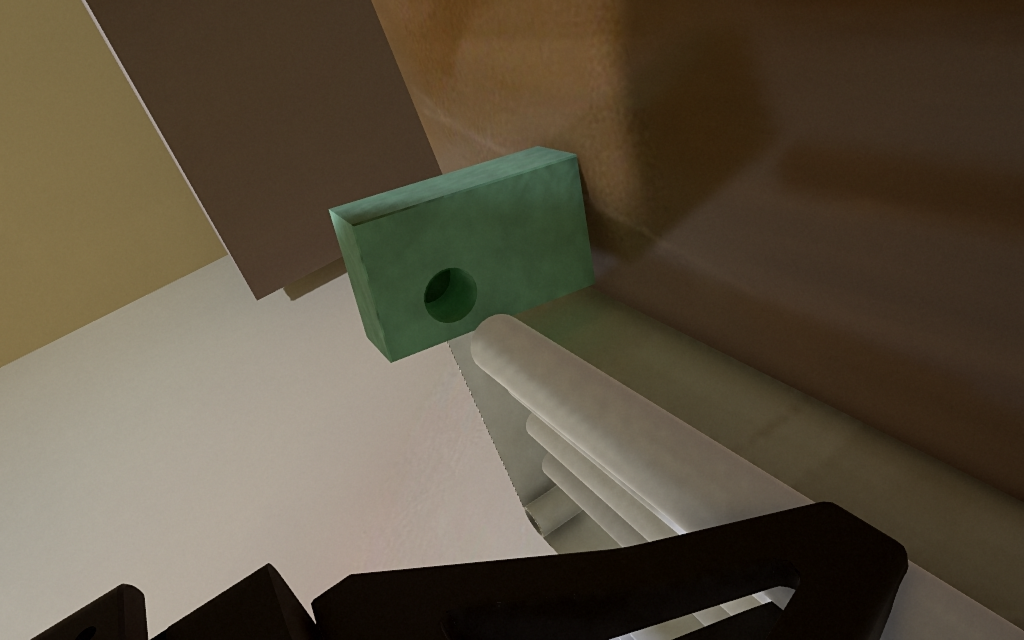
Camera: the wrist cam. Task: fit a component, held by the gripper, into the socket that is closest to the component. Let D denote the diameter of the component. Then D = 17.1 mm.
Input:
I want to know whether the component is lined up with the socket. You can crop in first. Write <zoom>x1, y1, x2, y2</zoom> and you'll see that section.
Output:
<zoom>390, 240, 610, 460</zoom>
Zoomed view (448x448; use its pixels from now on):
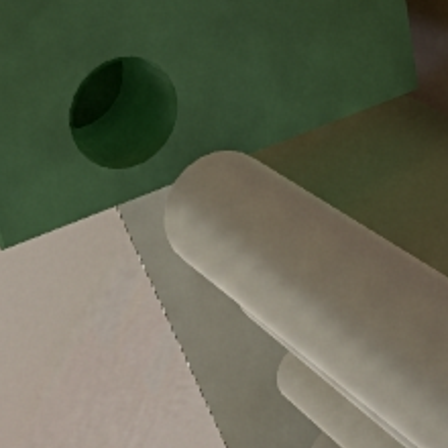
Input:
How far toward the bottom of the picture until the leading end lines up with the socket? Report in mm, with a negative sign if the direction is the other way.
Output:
-5.3
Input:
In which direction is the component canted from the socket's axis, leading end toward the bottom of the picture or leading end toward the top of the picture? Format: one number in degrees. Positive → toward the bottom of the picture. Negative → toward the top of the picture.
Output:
0
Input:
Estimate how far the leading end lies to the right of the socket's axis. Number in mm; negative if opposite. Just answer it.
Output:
1.0
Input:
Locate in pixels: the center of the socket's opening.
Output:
[124, 113]
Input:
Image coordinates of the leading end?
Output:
[219, 209]
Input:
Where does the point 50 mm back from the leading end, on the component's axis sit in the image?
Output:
[419, 349]
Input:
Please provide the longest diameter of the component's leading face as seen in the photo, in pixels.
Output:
123 px
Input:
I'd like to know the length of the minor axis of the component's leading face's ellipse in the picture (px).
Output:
103 px
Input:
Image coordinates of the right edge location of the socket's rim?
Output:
[178, 105]
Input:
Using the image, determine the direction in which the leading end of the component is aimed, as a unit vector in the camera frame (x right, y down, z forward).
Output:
[-0.46, -0.29, 0.84]
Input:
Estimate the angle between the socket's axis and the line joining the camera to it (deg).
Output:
28°
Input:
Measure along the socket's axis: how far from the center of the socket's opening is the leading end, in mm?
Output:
31.6 mm
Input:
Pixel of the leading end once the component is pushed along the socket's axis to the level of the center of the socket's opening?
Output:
[131, 144]
